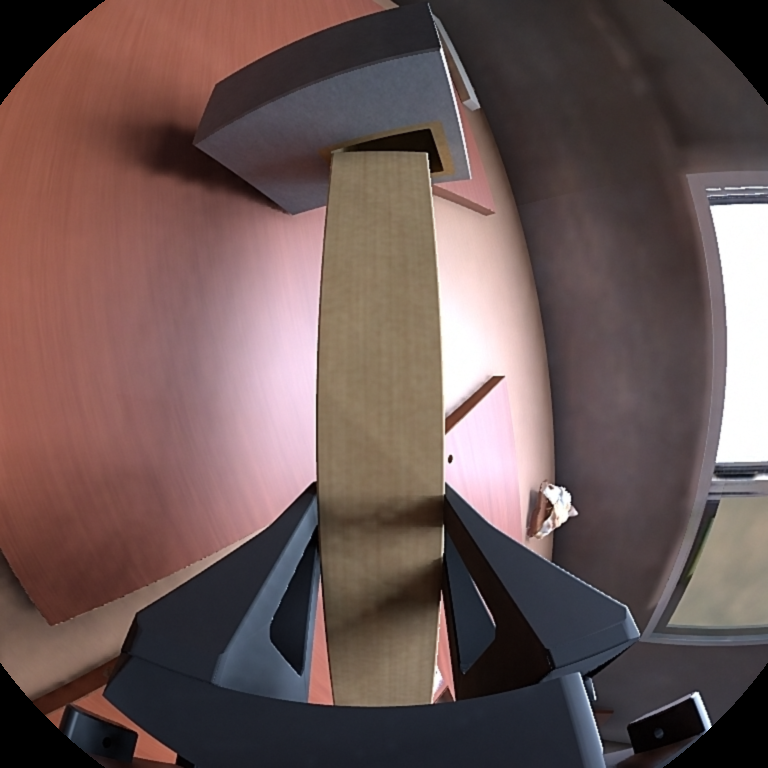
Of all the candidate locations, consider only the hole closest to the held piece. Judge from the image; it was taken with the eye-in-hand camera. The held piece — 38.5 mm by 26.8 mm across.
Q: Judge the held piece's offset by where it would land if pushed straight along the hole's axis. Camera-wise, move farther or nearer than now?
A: Nearer
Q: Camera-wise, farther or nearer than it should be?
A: Farther
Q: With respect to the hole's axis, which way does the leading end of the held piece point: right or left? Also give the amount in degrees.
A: Right, 1°
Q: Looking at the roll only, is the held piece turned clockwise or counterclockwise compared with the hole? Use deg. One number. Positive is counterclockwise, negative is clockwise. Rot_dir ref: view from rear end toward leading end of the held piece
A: -20
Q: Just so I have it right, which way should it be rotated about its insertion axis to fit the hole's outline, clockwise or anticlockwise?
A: Anticlockwise
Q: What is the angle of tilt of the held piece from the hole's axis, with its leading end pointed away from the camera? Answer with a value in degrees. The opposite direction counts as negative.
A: +6
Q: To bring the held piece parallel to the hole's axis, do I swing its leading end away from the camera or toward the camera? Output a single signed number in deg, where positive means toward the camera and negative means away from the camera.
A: +6
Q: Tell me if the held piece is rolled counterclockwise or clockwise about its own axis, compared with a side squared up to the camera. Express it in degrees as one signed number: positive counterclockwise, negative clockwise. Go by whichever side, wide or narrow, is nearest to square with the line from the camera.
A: 0
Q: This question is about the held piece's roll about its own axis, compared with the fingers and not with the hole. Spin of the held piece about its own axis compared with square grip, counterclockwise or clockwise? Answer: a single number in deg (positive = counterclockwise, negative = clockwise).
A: +1
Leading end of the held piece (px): (379,171)
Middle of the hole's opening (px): (389,159)
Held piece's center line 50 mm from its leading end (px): (379,269)
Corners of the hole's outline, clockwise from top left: (330,151), (430,128), (444,171), (358,187)
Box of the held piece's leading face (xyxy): [331, 151, 427, 191]
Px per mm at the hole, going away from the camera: 1.4
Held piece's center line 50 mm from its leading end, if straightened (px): (381,274)
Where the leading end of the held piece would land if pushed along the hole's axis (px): (379,165)
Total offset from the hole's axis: 0.62 cm
